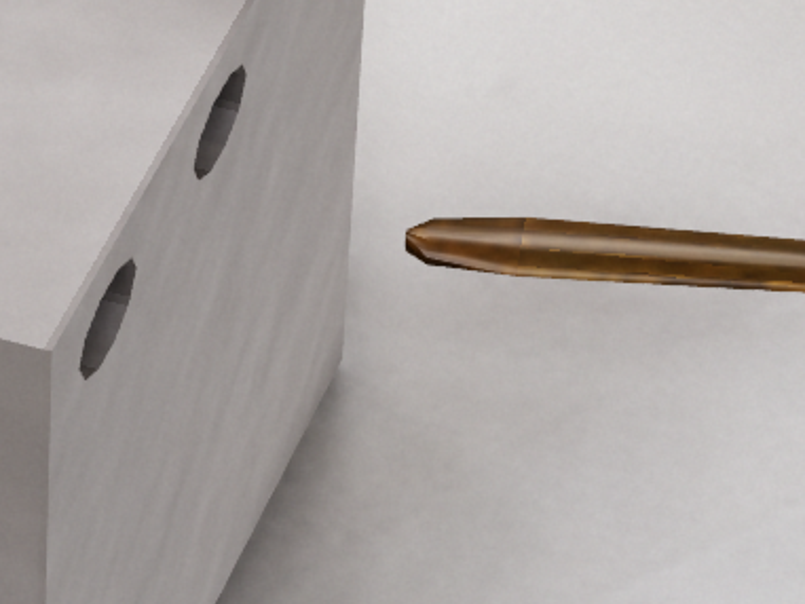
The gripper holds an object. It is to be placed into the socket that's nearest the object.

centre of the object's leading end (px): (405, 240)
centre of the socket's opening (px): (220, 123)
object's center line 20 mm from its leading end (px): (644, 255)
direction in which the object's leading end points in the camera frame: [-1.00, -0.06, 0.04]
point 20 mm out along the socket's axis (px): (449, 179)
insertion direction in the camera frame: [-0.96, -0.23, 0.15]
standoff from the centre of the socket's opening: 16.4 mm
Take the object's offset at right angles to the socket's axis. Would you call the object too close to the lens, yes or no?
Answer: No
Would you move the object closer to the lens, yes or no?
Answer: Yes
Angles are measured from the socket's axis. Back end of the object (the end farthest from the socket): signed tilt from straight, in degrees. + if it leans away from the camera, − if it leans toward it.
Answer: 6°
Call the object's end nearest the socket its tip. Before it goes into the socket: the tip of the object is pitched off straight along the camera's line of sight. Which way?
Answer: Toward the lens
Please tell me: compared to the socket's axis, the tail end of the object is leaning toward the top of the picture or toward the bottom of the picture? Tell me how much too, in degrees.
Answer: 10° up
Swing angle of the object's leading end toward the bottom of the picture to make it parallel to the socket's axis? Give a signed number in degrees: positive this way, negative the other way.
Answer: -10
